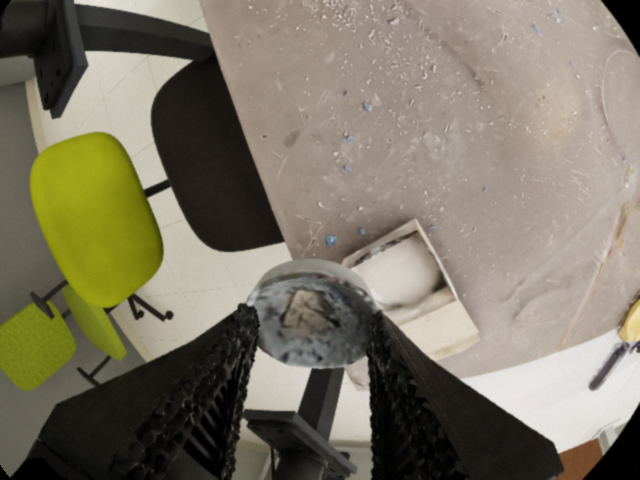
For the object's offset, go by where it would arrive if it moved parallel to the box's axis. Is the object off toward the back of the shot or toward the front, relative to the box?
Toward the front

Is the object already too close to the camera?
Yes

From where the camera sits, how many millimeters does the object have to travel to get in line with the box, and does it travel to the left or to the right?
39.9 mm, to the right

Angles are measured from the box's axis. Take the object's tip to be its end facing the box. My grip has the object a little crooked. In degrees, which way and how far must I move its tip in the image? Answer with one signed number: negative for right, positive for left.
-11.0°

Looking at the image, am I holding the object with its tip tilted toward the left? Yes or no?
Yes

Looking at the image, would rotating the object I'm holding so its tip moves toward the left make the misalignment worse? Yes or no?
Yes
